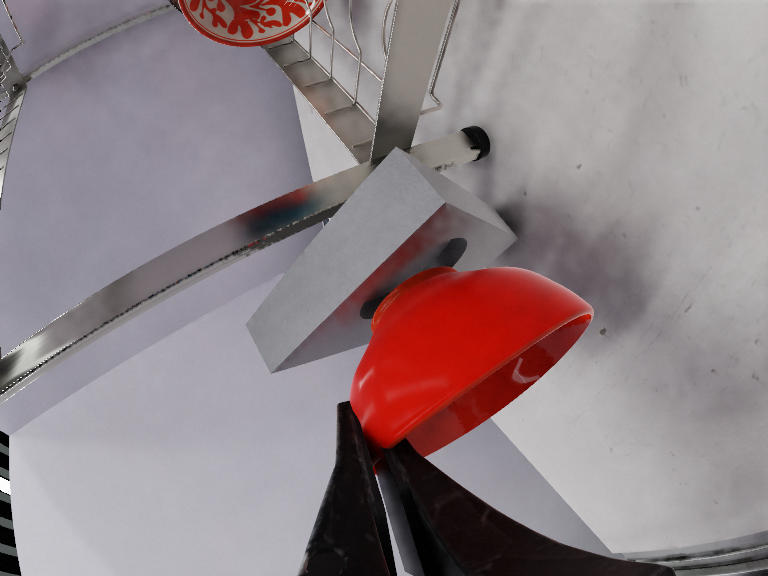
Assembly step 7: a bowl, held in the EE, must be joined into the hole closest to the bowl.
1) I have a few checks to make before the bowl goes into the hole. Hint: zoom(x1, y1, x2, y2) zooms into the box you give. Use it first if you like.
zoom(270, 150, 570, 450)
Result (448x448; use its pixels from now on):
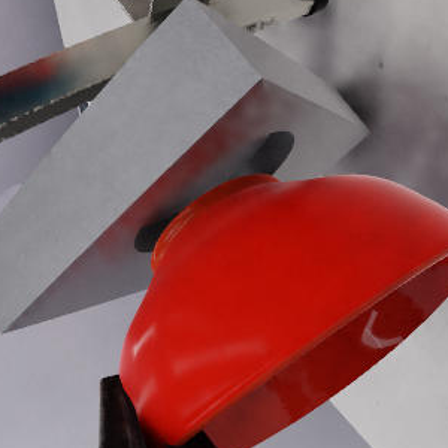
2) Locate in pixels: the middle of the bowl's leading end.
(218, 230)
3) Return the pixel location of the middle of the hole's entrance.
(217, 195)
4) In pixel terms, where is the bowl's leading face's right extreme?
(281, 183)
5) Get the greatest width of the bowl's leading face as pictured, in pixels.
157
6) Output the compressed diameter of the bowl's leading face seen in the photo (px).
71
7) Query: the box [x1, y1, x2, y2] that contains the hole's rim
[134, 131, 294, 252]
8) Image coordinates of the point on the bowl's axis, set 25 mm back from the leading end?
(262, 291)
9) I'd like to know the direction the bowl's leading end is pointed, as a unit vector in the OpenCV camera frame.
[-0.48, -0.70, 0.53]
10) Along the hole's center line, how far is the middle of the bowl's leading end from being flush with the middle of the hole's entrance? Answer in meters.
0.0094 m
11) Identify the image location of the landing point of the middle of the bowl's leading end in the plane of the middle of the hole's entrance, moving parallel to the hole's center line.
(202, 206)
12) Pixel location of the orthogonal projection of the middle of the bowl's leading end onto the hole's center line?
(233, 218)
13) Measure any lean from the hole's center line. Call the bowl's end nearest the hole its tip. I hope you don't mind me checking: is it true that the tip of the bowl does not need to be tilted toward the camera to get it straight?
No
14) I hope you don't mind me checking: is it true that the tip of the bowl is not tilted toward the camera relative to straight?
Yes
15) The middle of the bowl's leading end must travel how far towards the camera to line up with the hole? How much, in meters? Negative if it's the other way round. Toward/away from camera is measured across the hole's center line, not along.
0.0006
